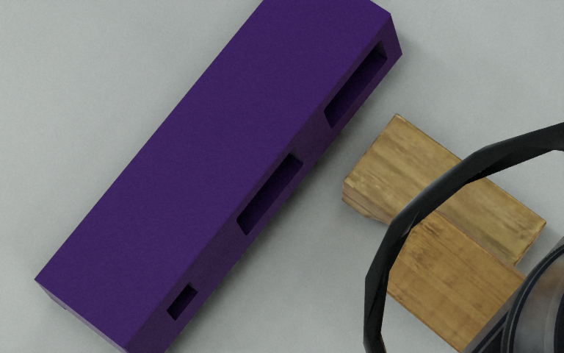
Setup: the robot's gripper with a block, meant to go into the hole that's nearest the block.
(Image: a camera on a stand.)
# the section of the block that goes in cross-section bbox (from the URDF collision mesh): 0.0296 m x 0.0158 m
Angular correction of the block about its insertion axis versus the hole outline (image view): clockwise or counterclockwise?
clockwise

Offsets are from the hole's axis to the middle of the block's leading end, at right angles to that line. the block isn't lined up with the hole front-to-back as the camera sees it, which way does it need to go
forward, toward the camera

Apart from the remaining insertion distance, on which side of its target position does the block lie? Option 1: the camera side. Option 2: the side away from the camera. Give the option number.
2

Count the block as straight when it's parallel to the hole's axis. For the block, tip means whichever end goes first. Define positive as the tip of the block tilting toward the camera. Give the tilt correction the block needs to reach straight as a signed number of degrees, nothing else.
7

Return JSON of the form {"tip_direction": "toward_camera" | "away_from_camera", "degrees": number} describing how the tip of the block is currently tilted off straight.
{"tip_direction": "away_from_camera", "degrees": 7}

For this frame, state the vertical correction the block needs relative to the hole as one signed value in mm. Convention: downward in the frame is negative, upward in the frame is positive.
-11 mm

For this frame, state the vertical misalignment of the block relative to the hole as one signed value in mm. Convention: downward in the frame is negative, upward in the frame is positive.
+11 mm

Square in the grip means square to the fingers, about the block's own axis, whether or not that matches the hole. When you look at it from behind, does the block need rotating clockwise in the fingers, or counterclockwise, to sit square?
clockwise

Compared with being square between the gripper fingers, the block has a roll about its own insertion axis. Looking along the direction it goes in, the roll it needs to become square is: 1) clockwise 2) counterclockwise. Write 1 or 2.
1

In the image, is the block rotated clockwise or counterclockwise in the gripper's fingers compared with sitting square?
counterclockwise

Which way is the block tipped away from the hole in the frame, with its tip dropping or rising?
rising
